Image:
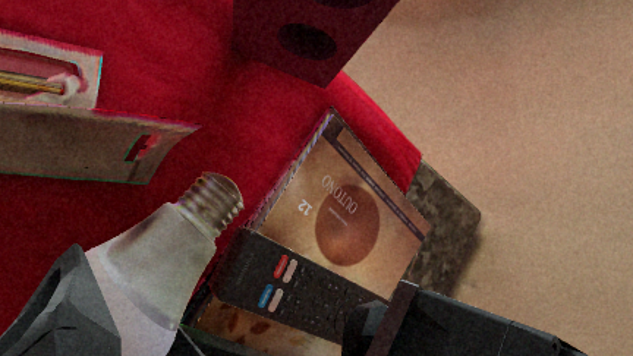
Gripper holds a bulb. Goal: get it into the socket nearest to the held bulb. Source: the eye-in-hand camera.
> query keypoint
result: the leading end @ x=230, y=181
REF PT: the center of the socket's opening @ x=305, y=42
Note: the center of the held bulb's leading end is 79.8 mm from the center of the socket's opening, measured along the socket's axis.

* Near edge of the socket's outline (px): x=314, y=26
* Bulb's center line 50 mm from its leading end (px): x=160, y=258
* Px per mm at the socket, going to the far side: 1.1
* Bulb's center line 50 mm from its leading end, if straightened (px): x=181, y=273
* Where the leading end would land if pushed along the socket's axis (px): x=305, y=42
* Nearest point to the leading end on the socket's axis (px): x=230, y=181
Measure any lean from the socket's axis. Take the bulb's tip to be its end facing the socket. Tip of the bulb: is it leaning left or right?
Right.
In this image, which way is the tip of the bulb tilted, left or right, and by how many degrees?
Right, 13 degrees
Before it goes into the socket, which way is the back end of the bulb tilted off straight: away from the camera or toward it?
The back end is tilted 5° toward the camera.
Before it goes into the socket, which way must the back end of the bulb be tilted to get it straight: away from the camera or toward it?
The back end must be tilted 5° away from the camera.
